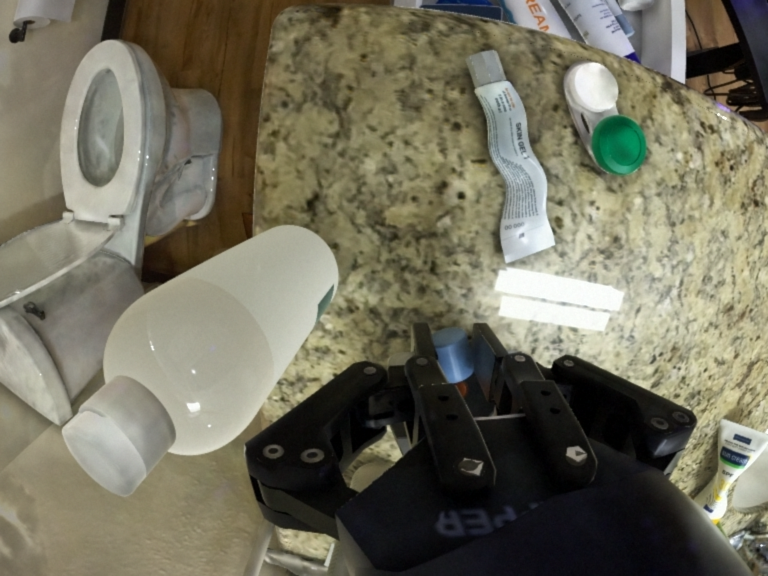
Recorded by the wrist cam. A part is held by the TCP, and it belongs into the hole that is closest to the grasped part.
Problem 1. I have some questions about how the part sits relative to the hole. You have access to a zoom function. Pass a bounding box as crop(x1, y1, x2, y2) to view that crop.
crop(400, 310, 520, 430)
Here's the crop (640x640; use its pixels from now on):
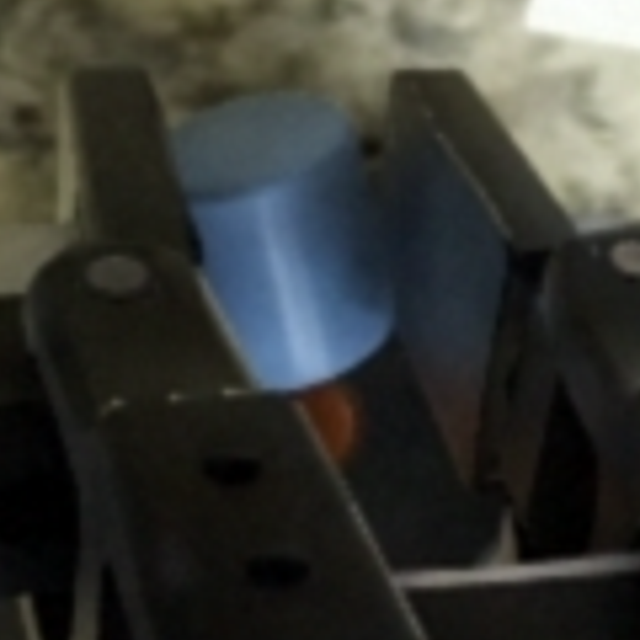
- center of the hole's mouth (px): [238, 442]
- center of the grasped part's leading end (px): [289, 329]
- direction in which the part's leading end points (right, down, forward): [0.29, 0.92, 0.24]
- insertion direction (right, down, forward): [0.29, 0.91, 0.30]
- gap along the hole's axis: 9 mm
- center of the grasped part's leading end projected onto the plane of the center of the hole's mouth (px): [308, 406]
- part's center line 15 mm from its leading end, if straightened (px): [254, 192]
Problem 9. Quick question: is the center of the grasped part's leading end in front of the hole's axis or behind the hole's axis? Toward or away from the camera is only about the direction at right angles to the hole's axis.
behind
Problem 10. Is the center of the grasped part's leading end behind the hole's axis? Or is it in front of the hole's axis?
behind
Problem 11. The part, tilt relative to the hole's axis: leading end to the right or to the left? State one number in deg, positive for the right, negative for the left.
0.3
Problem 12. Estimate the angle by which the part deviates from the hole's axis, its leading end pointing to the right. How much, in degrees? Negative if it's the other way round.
0.3
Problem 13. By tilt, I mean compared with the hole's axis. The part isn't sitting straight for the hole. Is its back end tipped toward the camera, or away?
Away
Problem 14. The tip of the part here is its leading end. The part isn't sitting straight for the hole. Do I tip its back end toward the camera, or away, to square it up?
Toward
